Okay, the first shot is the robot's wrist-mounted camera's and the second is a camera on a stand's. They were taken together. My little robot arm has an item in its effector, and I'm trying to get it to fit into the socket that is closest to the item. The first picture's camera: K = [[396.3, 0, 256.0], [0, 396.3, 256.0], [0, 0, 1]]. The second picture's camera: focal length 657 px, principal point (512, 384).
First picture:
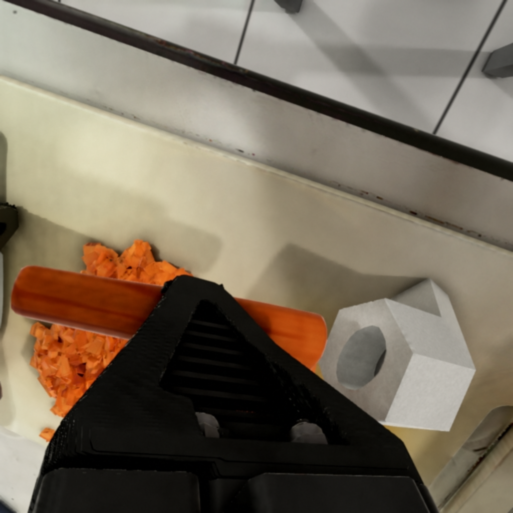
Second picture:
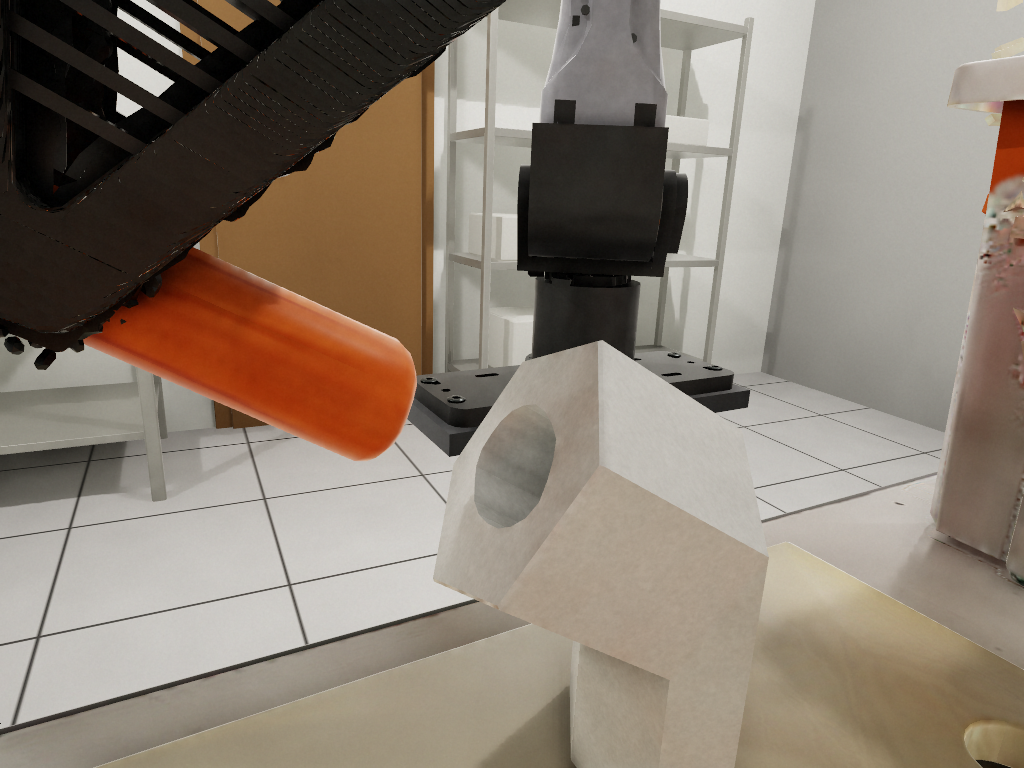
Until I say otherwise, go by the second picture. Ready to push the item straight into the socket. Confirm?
Not yet. Tilt the item's rear end 3 degrees up in the image and 4 degrees away from the camera, pivoting on its leading end. Then push it straight in.
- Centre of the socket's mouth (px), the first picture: (359, 358)
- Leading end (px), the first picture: (313, 347)
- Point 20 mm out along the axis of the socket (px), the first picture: (320, 349)
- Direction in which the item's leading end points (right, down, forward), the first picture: [0.89, 0.25, 0.37]
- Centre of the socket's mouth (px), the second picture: (512, 464)
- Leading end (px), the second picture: (394, 408)
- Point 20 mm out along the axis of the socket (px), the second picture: (413, 413)
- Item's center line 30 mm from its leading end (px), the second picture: (207, 324)
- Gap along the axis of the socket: 23.3 mm
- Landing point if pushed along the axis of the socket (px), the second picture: (511, 467)
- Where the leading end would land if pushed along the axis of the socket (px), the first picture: (358, 358)

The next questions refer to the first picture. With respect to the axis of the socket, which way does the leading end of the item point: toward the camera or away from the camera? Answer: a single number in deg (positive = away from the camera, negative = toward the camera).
-4

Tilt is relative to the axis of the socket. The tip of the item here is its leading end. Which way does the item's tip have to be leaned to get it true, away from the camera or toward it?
Away

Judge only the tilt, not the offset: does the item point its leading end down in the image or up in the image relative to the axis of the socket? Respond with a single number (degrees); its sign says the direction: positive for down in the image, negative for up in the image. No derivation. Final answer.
-2

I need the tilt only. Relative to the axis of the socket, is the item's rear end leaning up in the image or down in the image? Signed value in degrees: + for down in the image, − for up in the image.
2
